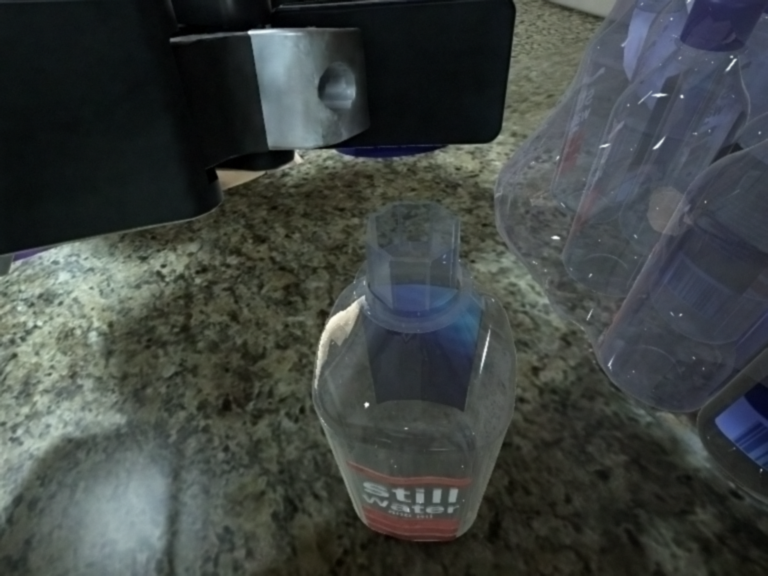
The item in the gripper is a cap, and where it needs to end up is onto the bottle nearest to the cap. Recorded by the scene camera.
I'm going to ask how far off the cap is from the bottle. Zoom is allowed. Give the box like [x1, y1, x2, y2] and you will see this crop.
[200, 110, 490, 400]
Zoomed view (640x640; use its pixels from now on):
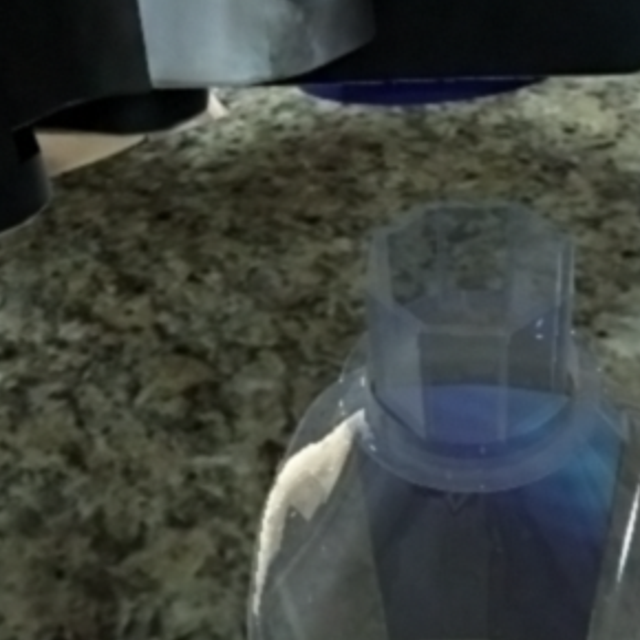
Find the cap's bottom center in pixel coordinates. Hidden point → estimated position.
[431, 62]
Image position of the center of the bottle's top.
[470, 261]
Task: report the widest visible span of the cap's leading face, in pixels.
288 px
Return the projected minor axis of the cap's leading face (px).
75 px
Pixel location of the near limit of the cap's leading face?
[428, 105]
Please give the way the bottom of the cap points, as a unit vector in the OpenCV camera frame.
[0.08, 0.83, 0.55]
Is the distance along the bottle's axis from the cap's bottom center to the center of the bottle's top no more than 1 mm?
no
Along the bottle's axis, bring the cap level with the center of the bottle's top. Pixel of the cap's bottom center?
[437, 203]
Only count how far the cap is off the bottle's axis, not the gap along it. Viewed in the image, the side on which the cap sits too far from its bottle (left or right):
Left
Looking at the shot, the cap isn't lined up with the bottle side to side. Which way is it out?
Left
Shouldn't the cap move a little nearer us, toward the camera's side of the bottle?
Yes
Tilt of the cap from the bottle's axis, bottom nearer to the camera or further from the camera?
nearer
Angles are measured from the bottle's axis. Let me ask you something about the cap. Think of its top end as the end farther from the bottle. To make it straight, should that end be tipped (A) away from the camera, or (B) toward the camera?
B
